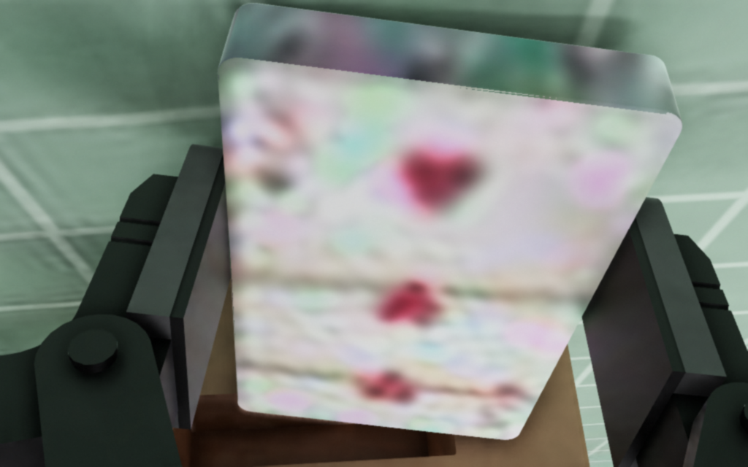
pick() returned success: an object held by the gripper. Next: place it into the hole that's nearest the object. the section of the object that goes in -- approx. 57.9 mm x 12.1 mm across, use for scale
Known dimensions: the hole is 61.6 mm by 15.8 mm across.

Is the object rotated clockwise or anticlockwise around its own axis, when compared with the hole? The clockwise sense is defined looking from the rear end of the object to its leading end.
Clockwise
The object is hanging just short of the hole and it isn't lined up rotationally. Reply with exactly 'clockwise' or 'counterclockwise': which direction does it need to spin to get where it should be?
counterclockwise
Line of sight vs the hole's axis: 12°
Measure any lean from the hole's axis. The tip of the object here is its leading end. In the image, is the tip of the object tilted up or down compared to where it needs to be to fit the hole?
down
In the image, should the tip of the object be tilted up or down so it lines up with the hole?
up
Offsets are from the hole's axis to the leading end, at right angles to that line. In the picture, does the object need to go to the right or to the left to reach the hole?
It needs to go to the left.
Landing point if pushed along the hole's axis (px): [377, 410]
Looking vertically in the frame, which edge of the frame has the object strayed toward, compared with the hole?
The top edge
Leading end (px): [380, 401]
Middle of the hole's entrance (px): [312, 425]
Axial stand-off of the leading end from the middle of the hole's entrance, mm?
Unclear when looking along the axis: about 4 to 23 mm. A side view would settle it.
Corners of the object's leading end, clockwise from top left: [251, 362], [511, 390], [514, 441], [241, 413]
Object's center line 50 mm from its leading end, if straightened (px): [409, 322]
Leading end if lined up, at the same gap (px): [313, 417]
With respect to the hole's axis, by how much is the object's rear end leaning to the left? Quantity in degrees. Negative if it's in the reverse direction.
-2
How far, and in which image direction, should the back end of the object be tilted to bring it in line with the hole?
2° to the left
